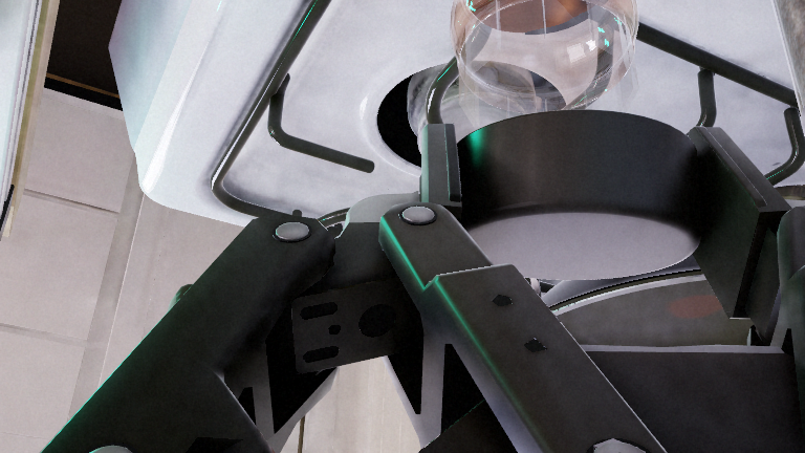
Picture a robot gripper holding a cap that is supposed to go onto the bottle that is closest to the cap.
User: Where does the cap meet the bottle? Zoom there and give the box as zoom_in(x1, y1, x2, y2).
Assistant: zoom_in(355, 0, 805, 450)
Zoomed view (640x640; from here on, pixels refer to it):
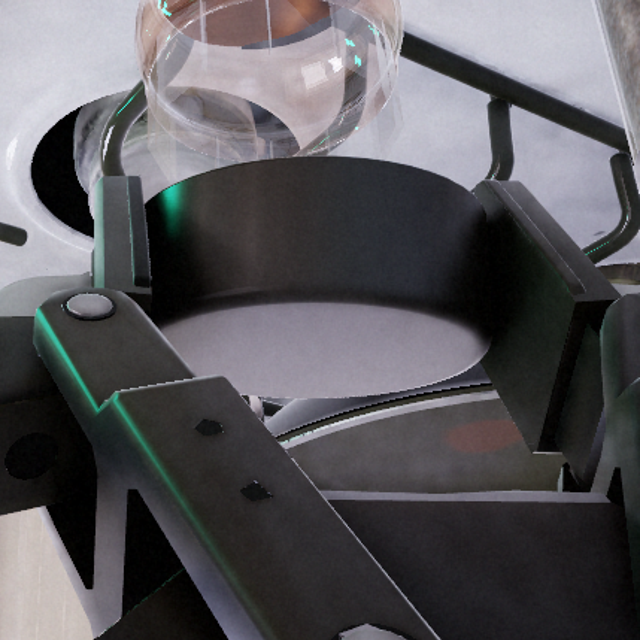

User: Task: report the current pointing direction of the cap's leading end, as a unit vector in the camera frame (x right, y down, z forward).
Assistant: [0.05, -0.95, 0.31]

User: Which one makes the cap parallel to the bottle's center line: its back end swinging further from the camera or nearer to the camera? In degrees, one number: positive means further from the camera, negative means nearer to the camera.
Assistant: -11

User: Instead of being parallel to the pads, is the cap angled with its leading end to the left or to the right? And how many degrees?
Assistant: 2° right

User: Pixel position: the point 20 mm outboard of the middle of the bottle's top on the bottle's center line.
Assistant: (280, 231)

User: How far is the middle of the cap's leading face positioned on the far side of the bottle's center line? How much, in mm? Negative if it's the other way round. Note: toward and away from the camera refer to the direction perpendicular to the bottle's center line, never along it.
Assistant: -20

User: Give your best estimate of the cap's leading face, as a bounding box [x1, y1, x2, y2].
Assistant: [131, 154, 487, 289]

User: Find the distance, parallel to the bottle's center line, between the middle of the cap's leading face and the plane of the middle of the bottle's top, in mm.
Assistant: 34 mm

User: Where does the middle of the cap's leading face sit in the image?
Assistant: (304, 231)

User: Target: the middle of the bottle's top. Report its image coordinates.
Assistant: (273, 136)

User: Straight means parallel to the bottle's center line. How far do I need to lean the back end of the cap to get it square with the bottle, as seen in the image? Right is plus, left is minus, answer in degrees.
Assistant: 4°

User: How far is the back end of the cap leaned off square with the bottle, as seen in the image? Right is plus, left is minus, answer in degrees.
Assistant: -4°

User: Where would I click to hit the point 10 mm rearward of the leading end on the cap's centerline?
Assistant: (305, 296)

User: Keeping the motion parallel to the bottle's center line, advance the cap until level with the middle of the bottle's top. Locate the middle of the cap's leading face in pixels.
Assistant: (289, 54)

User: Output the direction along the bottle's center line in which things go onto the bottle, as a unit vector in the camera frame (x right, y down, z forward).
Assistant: [0.03, -0.87, 0.49]
